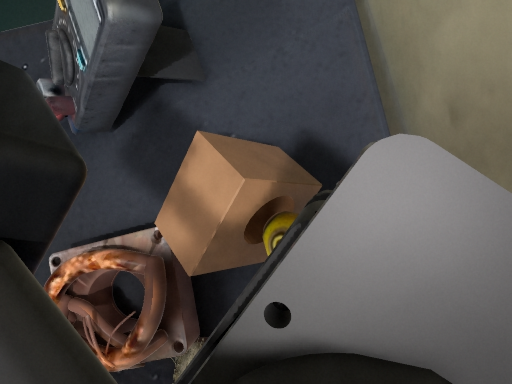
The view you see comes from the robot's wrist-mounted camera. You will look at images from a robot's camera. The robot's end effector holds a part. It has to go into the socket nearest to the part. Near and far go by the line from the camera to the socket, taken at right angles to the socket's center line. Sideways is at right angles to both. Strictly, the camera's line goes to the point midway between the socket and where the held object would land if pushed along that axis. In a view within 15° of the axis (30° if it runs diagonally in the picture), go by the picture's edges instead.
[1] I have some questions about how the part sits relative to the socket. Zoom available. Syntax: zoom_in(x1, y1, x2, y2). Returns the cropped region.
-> zoom_in(210, 150, 310, 250)
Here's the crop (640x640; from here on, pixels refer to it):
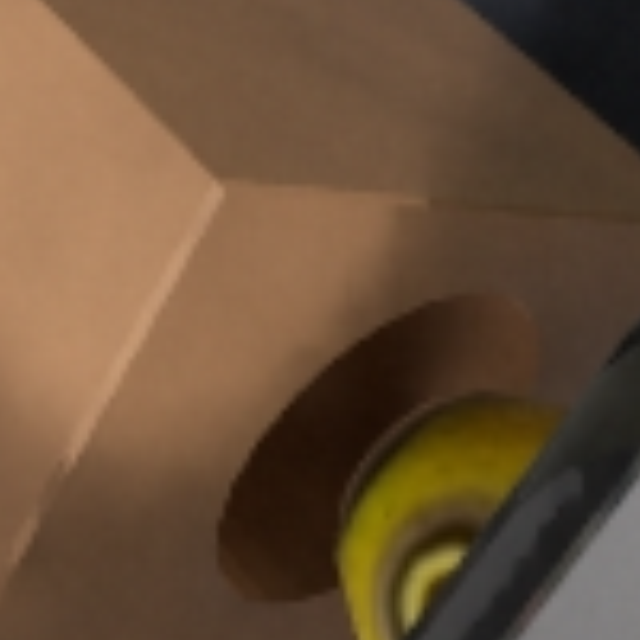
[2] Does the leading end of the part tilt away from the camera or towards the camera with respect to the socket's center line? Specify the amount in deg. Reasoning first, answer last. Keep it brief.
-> If it were straight, the part would be seen about 63° from end-on
It's seen about 70° from end-on
Its back end leans 70 - 63 = 7° away from the camera, so its leading end points towards the camera
Answer: 7° towards
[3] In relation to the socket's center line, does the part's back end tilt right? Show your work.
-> Leading end at (398, 459)
10 mm back along its center line: (493, 547)
If it were straight, that would be at (483, 548)
The difference has a component of 8.6 px right
At about 13.72 px/mm, that's 8.6 / 13.72 = 0.6 mm
Its back end leans asin(0.6 / 10) = 3° that way, so its leading end points left
Answer: Yes
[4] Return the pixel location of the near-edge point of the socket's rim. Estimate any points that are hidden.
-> (312, 377)
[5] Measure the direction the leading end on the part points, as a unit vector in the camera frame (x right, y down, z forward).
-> [-0.67, -0.60, 0.43]
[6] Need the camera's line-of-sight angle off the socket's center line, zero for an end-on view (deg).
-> 62
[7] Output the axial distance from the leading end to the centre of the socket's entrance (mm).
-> 2.4
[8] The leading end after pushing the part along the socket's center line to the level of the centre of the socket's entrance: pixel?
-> (379, 439)
